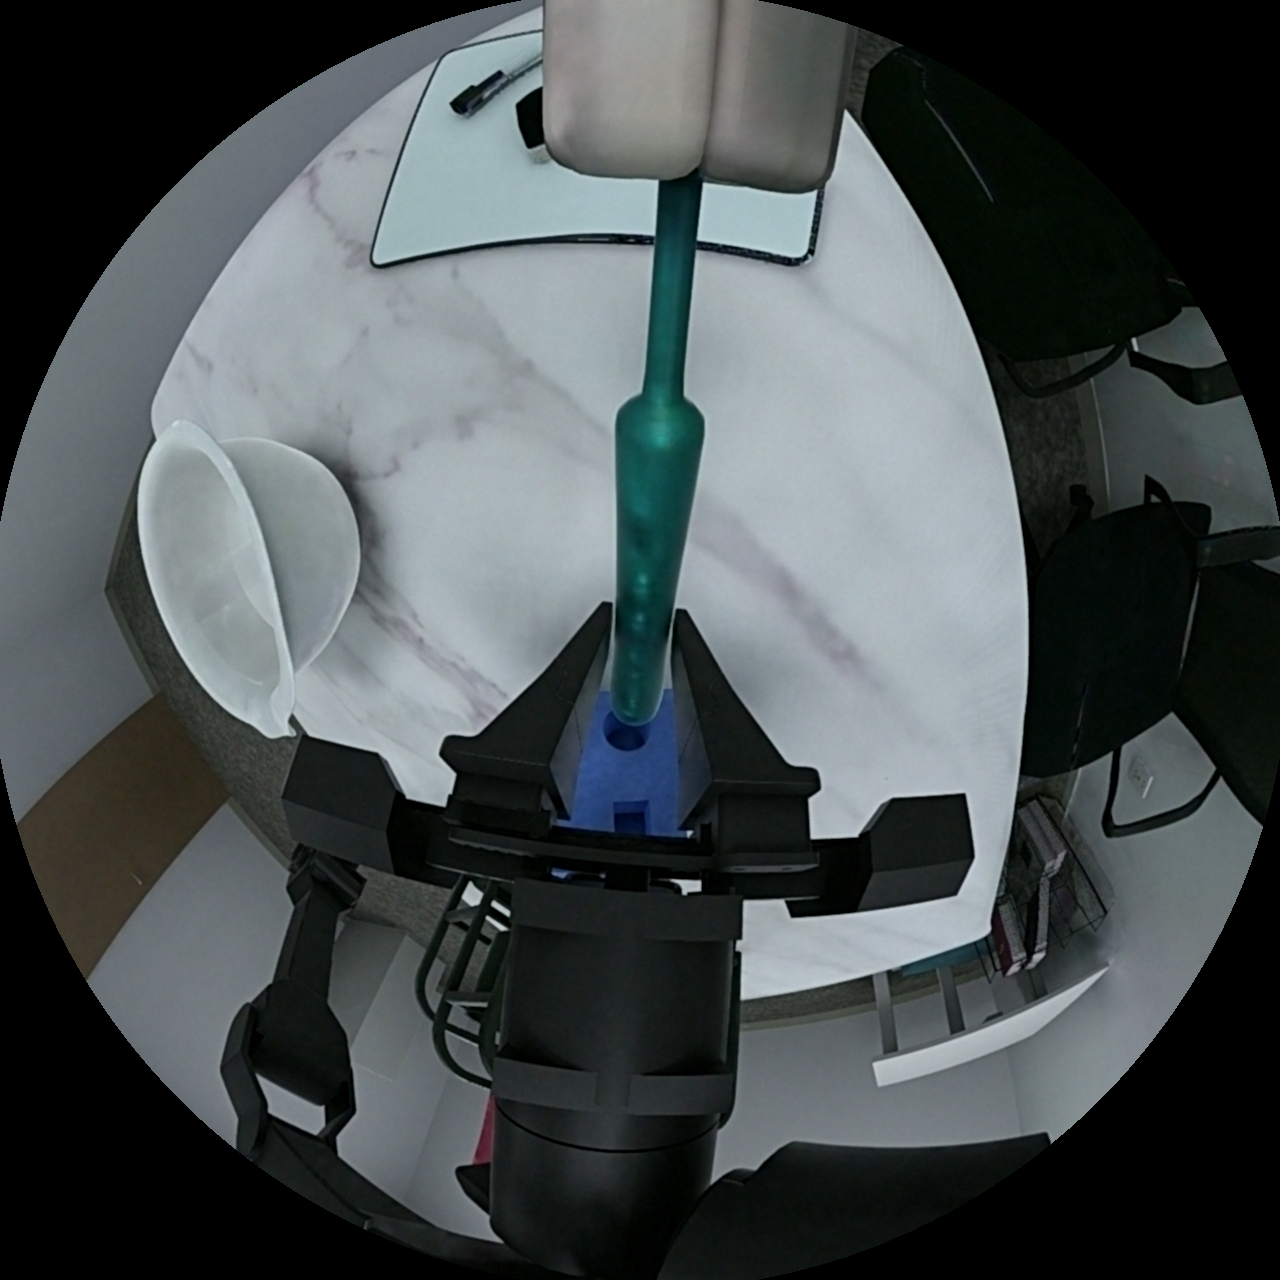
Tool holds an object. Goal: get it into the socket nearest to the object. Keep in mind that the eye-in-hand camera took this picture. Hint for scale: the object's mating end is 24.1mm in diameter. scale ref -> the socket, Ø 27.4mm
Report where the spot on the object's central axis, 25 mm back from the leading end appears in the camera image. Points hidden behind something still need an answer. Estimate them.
(636, 682)
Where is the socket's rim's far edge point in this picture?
(629, 706)
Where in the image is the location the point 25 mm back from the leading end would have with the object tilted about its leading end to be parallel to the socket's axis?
(637, 682)
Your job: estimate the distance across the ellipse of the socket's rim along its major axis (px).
48
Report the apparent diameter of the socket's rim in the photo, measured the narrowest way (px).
44
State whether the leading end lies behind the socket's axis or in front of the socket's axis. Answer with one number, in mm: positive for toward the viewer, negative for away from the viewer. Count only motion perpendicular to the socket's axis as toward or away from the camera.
3.3
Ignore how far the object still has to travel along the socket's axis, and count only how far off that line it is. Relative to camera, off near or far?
Near
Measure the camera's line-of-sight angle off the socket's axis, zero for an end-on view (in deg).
21.2
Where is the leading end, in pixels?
(634, 705)
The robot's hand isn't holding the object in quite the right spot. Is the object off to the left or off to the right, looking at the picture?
It's off to the right.
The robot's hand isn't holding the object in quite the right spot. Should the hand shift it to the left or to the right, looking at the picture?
It should shift it to the left.
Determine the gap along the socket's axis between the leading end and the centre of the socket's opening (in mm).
39.5
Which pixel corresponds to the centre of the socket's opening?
(626, 728)
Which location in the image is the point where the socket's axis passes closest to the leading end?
(629, 699)
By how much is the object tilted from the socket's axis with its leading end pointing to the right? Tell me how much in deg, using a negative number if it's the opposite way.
0.9
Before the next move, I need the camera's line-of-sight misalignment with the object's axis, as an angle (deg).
24.0
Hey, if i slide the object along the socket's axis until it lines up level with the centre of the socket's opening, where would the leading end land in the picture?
(630, 734)
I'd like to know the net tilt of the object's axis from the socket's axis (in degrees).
0.9
